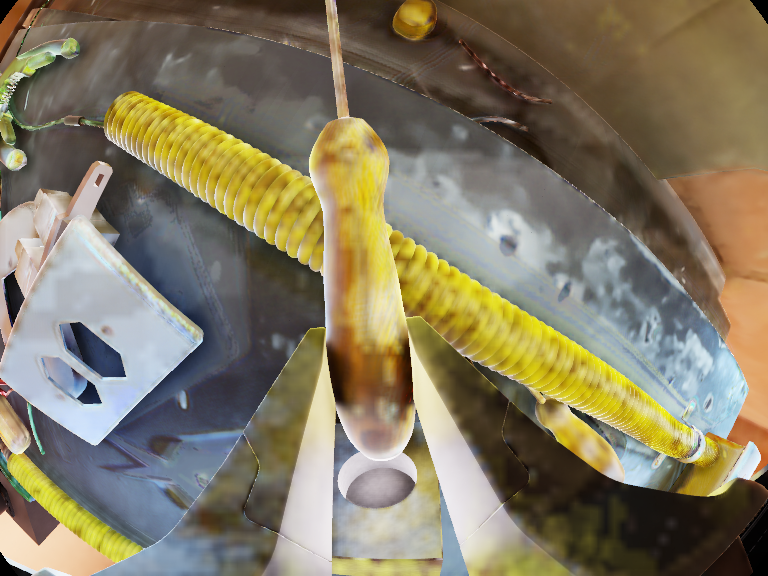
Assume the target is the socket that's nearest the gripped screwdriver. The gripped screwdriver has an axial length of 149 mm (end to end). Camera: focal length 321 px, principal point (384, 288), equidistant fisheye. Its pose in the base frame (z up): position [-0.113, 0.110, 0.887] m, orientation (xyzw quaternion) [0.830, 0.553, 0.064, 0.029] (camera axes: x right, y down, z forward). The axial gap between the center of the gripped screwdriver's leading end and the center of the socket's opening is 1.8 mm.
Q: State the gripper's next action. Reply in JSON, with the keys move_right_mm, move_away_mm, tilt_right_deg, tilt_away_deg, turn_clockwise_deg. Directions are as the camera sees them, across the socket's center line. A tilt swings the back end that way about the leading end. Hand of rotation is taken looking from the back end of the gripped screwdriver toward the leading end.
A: {"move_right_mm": -3.8, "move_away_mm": -8.6, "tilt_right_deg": 0, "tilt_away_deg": -5, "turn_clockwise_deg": 0}
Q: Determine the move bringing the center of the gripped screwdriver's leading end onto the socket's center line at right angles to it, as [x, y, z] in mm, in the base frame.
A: [2.0, -4.0, 8.3]
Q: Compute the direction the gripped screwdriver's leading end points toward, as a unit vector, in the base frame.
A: [0.94, -0.25, -0.25]
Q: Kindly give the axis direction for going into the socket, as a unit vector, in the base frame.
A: [0.91, -0.24, -0.33]
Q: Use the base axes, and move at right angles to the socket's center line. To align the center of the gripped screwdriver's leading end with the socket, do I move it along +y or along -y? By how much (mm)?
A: -y, 4.0 mm
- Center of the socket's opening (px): (377, 476)
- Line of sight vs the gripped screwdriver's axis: 40 degrees
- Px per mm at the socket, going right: 3.5
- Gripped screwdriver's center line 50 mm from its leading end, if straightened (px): (361, 305)
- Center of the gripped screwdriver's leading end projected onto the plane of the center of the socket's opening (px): (385, 451)
